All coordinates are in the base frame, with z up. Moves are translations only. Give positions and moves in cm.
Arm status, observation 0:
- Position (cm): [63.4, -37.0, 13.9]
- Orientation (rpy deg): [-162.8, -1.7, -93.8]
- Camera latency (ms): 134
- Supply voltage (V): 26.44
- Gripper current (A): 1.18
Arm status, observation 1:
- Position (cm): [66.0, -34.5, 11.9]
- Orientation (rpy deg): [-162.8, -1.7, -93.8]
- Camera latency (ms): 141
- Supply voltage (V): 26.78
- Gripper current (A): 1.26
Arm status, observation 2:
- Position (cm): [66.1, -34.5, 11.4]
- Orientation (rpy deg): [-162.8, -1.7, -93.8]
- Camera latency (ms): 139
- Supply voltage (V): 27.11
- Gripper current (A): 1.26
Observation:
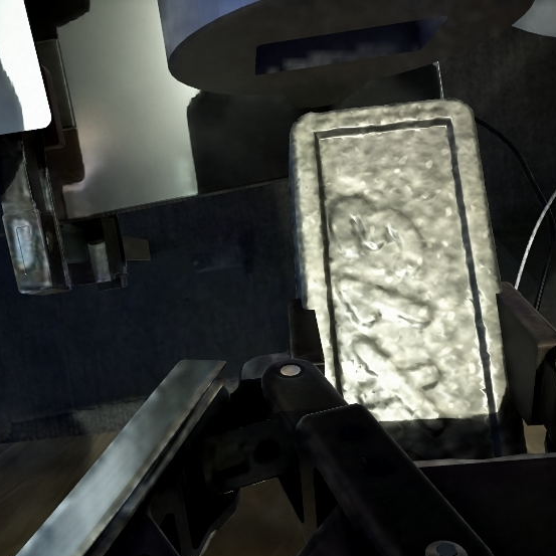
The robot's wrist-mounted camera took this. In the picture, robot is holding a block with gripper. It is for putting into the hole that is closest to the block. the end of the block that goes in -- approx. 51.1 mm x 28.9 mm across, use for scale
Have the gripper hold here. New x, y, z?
[66.1, -34.5, 11.4]

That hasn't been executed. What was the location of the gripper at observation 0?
[63.4, -37.0, 13.9]
